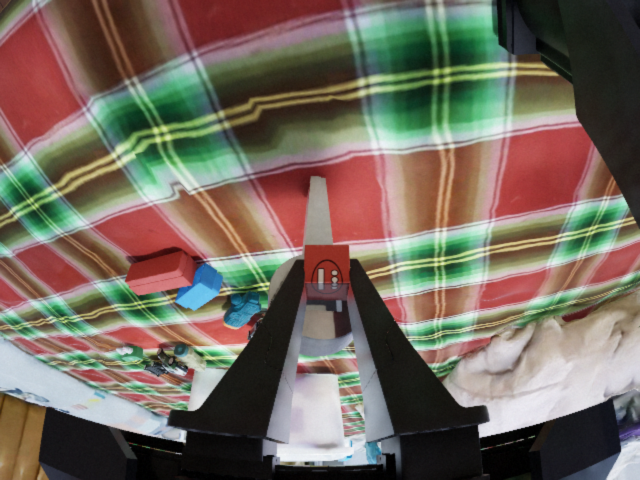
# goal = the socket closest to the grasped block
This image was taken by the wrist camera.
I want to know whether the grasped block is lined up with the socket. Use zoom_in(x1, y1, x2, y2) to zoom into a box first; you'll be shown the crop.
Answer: zoom_in(280, 240, 380, 340)
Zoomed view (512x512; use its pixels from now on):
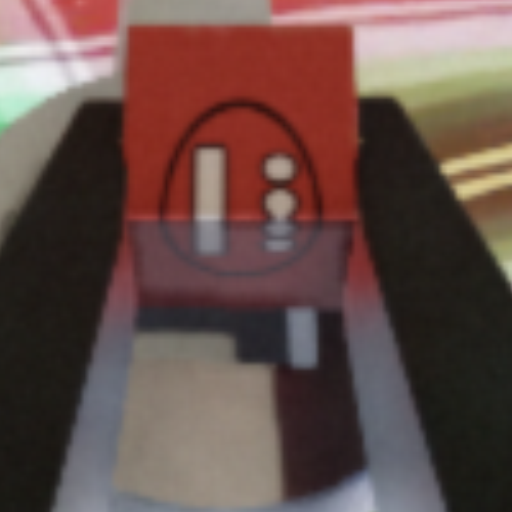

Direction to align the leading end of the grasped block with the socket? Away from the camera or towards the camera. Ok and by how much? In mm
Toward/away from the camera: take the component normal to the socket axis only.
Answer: Towards, 2.7 mm

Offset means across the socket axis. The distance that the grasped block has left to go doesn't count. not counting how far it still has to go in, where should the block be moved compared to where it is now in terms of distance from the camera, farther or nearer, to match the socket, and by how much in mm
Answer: nearer, 2.7 mm

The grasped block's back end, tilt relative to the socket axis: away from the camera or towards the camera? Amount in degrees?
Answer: Towards, 10 deg

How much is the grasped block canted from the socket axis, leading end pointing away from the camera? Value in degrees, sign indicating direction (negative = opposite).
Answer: 10

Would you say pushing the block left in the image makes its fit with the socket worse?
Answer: No

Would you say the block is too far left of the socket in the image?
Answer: No

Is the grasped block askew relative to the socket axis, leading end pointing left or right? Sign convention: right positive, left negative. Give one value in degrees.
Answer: 7

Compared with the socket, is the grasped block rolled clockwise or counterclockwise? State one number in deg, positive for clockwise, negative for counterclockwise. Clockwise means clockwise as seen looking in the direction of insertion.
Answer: 1

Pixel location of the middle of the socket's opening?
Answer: (207, 270)

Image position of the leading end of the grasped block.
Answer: (238, 218)

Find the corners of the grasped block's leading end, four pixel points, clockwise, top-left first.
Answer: (135, 129), (340, 129), (346, 311), (129, 311)

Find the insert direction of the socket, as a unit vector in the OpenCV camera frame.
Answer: [-0.15, 0.65, 0.74]

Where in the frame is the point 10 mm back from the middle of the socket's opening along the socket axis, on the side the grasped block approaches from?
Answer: (226, 204)

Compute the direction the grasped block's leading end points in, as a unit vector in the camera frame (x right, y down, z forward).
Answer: [0.01, 0.55, 0.84]

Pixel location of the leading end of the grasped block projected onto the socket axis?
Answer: (216, 239)

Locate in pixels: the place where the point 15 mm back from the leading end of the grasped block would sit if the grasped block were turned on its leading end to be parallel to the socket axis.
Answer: (271, 110)

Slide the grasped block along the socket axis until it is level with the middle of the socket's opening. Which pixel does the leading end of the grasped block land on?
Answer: (228, 249)

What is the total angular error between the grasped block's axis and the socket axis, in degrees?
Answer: 12 deg
